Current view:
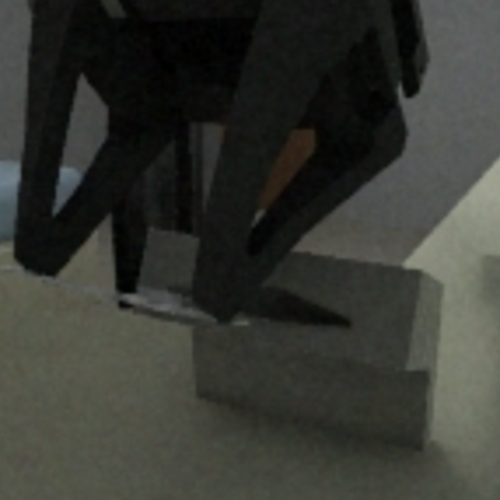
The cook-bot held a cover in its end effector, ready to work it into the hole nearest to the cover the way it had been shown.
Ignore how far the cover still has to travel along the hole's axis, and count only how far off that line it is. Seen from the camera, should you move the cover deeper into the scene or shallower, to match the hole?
Shallower
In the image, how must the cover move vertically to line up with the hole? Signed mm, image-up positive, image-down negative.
+5 mm
